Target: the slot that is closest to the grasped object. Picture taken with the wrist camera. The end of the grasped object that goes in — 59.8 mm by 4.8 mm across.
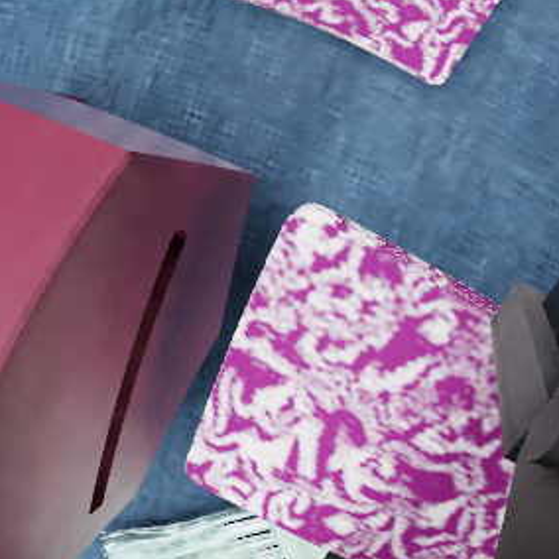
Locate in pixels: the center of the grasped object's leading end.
(226, 354)

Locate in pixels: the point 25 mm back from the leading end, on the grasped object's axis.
(357, 424)

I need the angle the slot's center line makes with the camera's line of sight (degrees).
70

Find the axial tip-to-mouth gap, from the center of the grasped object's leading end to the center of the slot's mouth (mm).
15

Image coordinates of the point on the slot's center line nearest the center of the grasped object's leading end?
(197, 427)

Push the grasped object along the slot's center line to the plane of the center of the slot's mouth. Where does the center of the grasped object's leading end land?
(150, 315)

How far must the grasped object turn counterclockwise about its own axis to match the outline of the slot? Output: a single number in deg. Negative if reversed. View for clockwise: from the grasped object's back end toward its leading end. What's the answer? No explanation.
-12

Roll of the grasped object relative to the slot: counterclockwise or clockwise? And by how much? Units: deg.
12° counterclockwise

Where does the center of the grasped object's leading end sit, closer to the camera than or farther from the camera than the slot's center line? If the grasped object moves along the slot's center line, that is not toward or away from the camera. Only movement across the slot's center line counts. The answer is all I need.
closer

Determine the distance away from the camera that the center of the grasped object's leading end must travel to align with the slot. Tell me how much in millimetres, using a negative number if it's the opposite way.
6

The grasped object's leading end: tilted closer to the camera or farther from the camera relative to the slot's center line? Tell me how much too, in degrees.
3° closer

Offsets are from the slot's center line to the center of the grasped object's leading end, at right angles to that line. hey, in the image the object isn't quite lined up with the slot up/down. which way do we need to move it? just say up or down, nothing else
down

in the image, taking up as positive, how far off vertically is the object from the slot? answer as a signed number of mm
+13 mm
